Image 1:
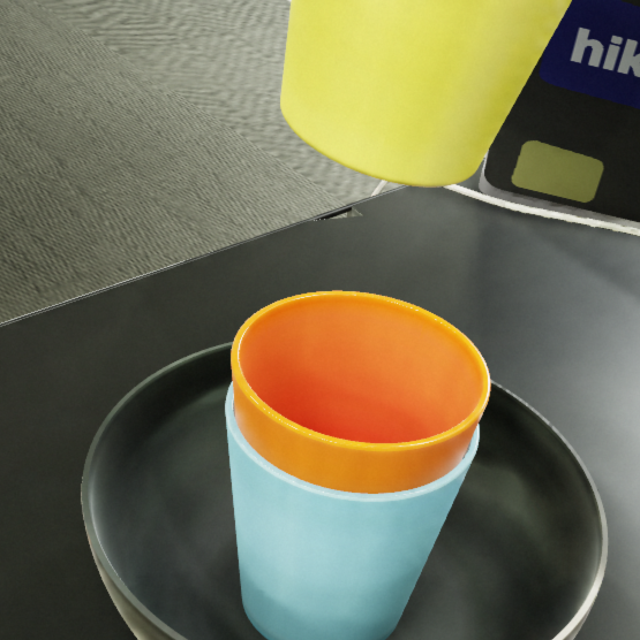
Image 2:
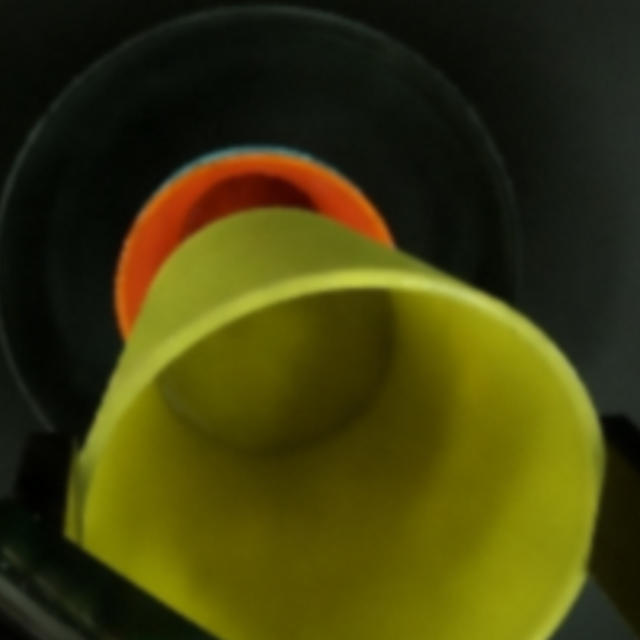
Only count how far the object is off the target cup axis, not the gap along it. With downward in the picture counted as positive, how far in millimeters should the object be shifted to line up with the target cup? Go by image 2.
+8 mm
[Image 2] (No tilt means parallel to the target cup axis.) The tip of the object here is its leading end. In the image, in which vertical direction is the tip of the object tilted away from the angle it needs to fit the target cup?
Up
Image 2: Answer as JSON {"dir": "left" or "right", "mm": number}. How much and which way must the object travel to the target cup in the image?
{"dir": "left", "mm": 1}
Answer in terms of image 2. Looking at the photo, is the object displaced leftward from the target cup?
No
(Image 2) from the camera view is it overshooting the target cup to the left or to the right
to the right
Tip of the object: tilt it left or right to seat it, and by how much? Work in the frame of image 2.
Right by 5.8°
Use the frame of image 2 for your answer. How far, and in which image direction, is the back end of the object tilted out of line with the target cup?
5.8° to the right
